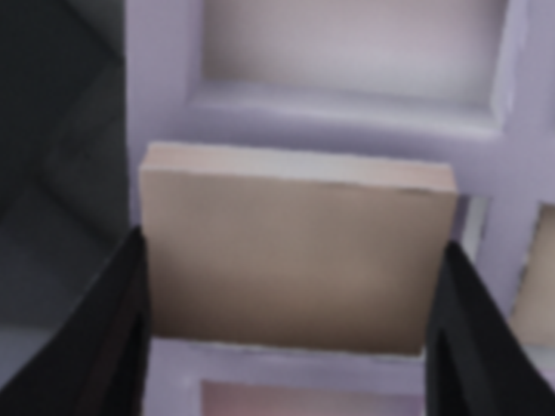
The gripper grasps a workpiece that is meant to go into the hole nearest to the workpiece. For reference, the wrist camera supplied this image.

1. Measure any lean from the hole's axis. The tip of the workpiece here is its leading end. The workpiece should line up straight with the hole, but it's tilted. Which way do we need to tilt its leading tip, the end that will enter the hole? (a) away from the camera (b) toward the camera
a

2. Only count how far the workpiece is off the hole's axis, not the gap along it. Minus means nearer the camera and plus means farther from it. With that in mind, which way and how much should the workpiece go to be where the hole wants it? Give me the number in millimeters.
+10.7 mm

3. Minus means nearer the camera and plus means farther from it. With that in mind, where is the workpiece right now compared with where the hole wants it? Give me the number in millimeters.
-10.7 mm

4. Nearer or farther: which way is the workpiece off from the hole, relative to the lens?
Nearer

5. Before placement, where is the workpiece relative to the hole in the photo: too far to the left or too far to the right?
It's too far to the left.

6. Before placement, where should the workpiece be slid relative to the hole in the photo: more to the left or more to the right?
It should be slid more to the right.
